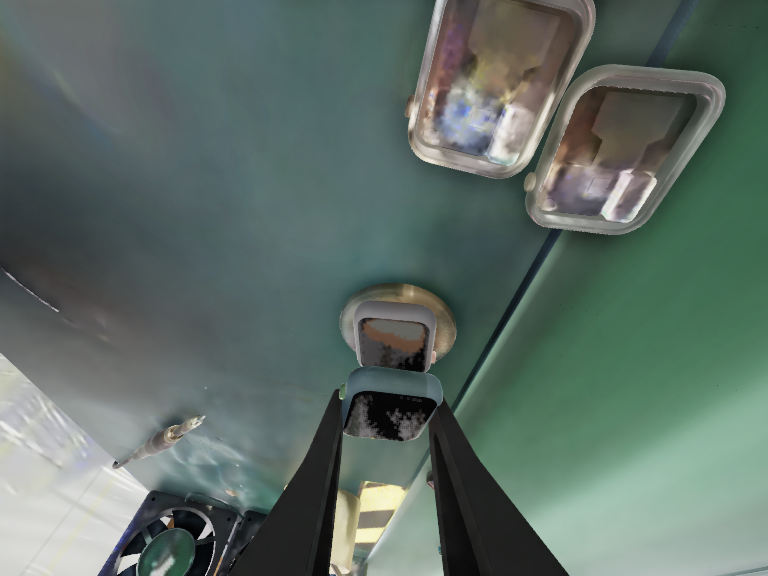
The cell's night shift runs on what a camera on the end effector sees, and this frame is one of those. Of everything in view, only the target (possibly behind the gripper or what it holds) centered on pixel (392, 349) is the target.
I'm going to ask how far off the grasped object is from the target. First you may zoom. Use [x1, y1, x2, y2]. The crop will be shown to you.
[290, 280, 500, 490]
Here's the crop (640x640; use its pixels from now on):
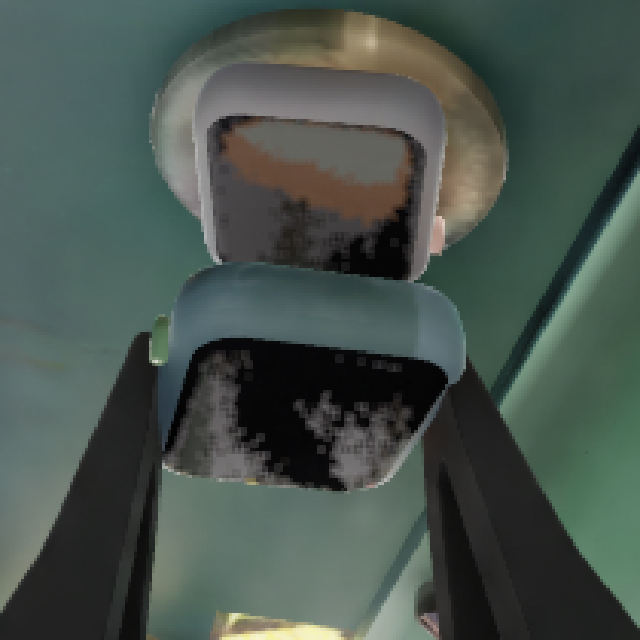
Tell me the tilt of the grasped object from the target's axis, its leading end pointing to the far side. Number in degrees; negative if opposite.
-1
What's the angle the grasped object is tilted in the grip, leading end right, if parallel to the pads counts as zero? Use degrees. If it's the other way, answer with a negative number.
1
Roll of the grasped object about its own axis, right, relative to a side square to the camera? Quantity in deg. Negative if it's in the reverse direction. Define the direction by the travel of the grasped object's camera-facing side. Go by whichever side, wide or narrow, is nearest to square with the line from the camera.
13
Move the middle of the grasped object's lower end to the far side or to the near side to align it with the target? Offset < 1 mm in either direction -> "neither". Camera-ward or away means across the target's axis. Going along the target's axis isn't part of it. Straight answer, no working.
Near side
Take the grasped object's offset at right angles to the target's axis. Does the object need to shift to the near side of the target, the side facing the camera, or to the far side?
near
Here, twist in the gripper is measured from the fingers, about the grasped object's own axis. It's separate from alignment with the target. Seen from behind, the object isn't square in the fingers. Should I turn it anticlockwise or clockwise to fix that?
anticlockwise
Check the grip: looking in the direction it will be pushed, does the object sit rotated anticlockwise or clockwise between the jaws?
It sits rotated clockwise between the jaws.
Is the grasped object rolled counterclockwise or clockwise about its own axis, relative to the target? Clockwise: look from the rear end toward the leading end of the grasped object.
Clockwise
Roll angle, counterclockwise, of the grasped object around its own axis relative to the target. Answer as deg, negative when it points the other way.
-13
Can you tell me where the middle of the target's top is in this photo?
x=313, y=212
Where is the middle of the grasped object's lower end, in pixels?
x=296, y=359
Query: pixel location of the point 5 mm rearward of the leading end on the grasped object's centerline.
x=296, y=394
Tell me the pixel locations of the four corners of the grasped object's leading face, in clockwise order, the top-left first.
x=186, y=250, x=478, y=288, x=381, y=443, x=143, y=418
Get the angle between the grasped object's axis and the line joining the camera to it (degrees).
61
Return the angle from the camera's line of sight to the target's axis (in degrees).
52
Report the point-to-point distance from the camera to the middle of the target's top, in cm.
14.7 cm
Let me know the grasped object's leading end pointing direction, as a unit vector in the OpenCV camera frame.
[0.00, -0.66, 0.75]
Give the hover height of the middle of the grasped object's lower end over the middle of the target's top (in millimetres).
22.2
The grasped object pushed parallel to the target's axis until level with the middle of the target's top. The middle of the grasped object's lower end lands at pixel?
x=314, y=228
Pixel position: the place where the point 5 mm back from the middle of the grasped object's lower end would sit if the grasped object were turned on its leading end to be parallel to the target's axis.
x=291, y=393
